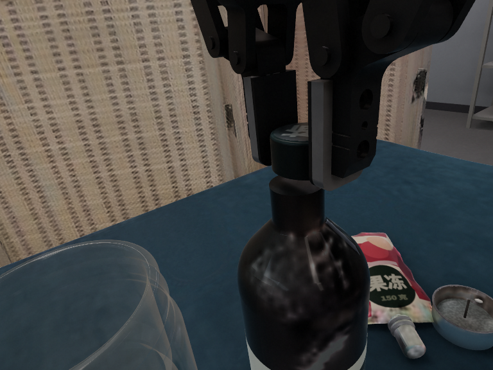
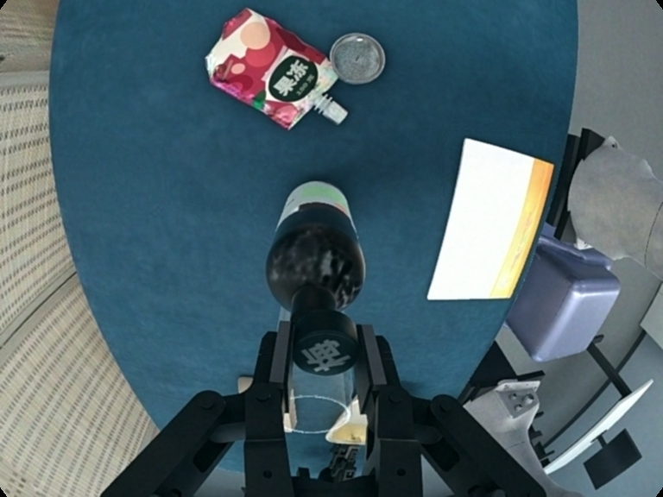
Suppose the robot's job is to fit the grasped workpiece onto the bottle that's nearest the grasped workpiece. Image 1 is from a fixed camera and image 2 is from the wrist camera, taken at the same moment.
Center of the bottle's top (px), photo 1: (296, 182)
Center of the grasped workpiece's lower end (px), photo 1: (307, 166)
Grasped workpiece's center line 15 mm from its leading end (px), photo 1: (307, 130)
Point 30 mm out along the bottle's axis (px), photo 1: (292, 114)
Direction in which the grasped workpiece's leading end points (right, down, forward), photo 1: [0.09, 0.90, 0.42]
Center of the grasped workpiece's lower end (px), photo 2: (324, 333)
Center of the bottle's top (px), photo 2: (313, 324)
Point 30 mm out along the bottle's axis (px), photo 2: (313, 371)
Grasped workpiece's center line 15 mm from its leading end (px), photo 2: (325, 356)
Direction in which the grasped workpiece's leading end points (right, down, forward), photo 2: [-0.04, -0.43, 0.90]
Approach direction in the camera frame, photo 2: [-0.04, -0.45, 0.89]
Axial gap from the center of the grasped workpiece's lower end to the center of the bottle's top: 8.6 mm
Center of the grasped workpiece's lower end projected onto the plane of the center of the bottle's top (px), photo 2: (324, 321)
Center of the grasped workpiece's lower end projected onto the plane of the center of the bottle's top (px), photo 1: (308, 184)
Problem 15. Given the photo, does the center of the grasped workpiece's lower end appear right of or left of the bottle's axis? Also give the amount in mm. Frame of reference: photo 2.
Right, 5.3 mm
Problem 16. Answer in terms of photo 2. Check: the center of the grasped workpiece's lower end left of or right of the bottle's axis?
Right
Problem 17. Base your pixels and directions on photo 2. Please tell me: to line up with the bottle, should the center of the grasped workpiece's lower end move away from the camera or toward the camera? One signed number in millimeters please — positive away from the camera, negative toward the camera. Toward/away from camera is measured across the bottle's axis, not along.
1.8
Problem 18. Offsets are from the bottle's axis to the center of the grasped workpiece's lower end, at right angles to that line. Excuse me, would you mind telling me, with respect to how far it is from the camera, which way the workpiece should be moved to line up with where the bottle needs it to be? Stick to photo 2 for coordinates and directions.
Farther from the camera
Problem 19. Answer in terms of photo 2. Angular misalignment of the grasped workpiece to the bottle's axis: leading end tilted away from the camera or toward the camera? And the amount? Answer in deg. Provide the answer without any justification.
Away, 2 degrees
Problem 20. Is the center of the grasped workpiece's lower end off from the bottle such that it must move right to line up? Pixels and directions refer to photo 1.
No
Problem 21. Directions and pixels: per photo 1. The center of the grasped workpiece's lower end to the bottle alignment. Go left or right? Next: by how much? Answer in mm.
Left, 5.1 mm
